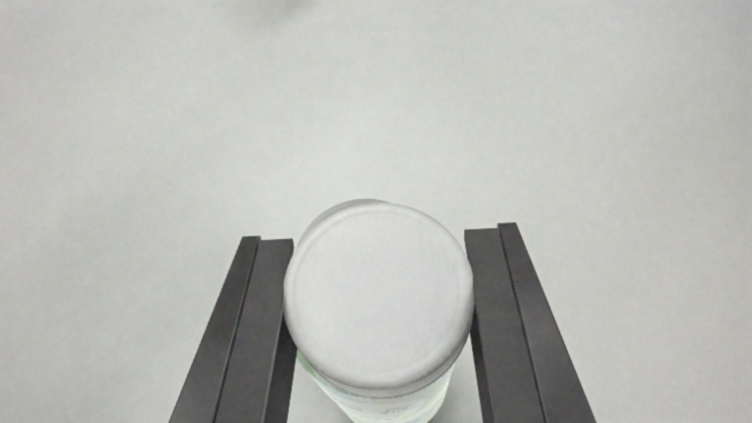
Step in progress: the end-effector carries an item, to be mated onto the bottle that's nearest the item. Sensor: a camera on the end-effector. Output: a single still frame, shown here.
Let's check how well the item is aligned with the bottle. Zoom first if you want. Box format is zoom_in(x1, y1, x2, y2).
zoom_in(220, 93, 550, 423)
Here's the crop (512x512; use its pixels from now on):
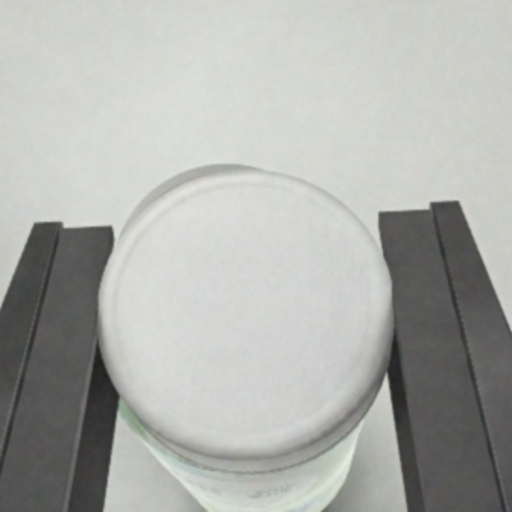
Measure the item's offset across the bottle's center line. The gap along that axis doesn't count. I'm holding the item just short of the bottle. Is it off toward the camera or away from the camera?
It's off toward the camera.
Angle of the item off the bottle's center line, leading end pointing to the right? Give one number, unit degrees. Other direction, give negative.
1
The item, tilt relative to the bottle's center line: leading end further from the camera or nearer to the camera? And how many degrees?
1° further
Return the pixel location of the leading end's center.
[249, 328]
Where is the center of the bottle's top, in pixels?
[222, 264]
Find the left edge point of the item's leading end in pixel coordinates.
[112, 359]
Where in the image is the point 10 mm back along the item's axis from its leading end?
[245, 309]
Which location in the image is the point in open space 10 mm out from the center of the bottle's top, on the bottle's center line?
[217, 242]
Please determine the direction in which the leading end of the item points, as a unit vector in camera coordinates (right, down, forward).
[0.07, 0.39, 0.92]
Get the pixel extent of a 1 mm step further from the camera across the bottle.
6.1
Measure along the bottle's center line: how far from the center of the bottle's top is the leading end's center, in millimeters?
7.3 mm
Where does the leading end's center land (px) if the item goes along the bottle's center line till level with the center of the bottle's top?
[252, 340]
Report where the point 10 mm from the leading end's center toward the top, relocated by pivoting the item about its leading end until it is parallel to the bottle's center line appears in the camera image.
[245, 309]
